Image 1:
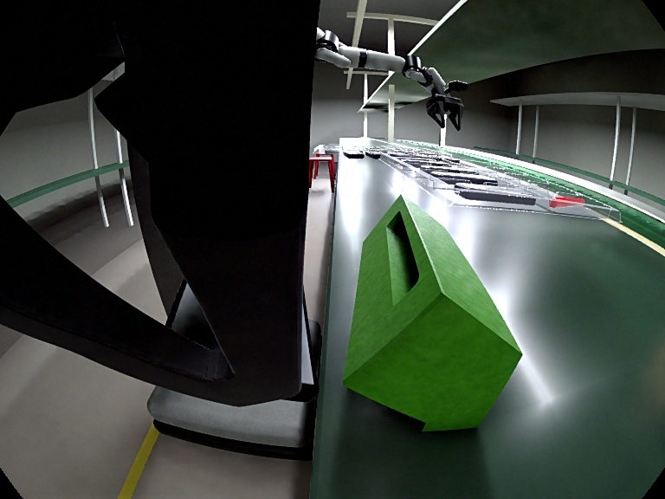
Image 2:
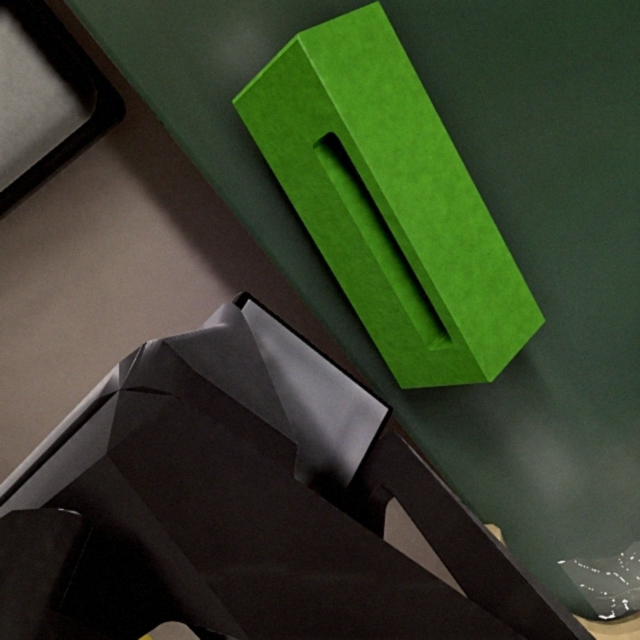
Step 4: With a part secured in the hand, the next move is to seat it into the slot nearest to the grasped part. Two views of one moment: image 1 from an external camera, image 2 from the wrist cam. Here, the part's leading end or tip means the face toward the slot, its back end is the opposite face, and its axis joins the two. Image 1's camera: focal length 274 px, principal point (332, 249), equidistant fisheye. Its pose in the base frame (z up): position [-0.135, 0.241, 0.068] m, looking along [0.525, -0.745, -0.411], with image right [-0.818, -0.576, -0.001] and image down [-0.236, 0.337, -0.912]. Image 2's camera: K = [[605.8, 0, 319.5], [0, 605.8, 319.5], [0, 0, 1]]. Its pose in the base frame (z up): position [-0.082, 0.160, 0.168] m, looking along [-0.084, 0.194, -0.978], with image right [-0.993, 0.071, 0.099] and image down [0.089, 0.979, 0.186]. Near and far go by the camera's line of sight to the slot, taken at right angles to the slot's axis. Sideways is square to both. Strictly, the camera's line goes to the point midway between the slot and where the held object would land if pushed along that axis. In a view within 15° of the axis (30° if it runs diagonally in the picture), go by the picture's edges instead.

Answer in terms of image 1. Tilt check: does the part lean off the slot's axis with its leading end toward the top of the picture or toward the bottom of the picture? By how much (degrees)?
14° up
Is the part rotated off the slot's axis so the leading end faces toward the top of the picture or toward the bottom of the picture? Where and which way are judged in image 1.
up
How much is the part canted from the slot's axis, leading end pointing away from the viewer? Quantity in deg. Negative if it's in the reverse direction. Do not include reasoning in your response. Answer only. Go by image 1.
16
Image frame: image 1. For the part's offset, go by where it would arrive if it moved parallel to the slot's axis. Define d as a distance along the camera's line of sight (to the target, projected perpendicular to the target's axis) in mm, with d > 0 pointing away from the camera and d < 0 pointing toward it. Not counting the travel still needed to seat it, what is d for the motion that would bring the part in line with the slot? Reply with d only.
2.7
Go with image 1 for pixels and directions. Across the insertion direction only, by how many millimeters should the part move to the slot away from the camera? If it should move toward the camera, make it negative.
+2.7 mm
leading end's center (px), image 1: (304, 316)
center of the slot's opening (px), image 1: (397, 244)
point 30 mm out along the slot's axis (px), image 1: (313, 185)
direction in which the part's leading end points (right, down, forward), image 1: [0.87, 0.32, 0.38]
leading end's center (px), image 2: (320, 352)
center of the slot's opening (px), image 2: (384, 247)
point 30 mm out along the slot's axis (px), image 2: (290, 319)
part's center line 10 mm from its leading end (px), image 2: (300, 385)
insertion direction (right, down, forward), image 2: [0.66, -0.53, 0.53]
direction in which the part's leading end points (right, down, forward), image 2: [0.49, -0.80, 0.36]
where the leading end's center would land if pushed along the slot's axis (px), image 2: (349, 327)
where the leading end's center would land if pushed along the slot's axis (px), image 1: (339, 337)
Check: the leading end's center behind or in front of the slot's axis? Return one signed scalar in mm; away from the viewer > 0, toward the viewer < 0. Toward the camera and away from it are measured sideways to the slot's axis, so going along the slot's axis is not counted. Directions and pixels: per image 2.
30.3
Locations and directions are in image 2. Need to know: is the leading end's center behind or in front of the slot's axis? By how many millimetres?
30.3 mm behind
